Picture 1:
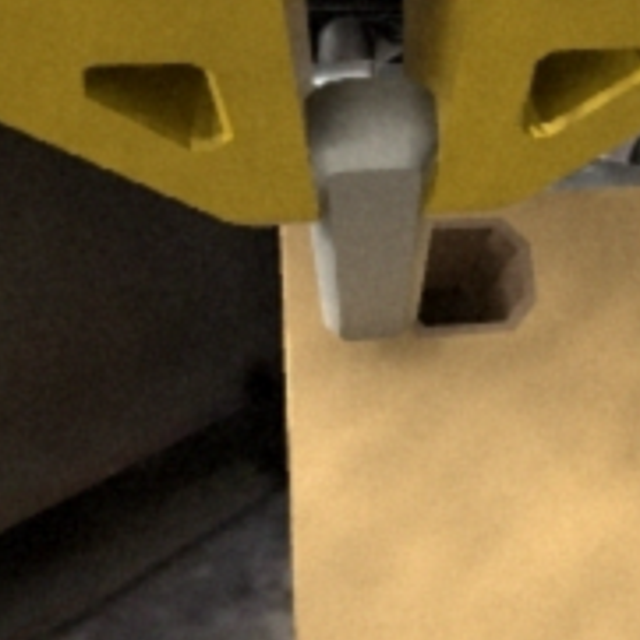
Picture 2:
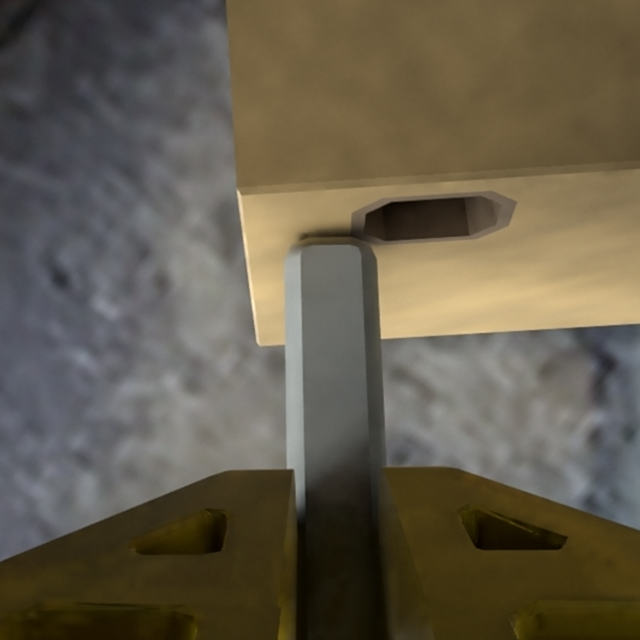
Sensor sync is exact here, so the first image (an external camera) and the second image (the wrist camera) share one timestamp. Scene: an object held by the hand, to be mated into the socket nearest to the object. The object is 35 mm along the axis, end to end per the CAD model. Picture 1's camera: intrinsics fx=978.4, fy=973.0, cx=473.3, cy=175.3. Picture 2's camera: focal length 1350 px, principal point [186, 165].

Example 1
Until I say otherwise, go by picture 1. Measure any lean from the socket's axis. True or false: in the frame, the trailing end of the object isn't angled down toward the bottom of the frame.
True
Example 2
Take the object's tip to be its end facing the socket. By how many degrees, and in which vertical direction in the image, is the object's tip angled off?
3° down
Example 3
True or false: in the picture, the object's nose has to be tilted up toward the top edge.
True
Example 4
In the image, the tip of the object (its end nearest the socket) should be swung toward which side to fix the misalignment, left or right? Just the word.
left
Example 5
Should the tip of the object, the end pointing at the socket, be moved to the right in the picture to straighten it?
No
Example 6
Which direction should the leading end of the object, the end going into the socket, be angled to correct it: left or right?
left
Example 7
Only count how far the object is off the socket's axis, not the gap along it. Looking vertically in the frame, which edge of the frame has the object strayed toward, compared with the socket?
The bottom edge
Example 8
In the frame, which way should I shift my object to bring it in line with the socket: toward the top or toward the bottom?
top
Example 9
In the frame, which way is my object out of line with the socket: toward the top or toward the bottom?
bottom
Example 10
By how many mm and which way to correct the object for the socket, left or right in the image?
7.6 mm right
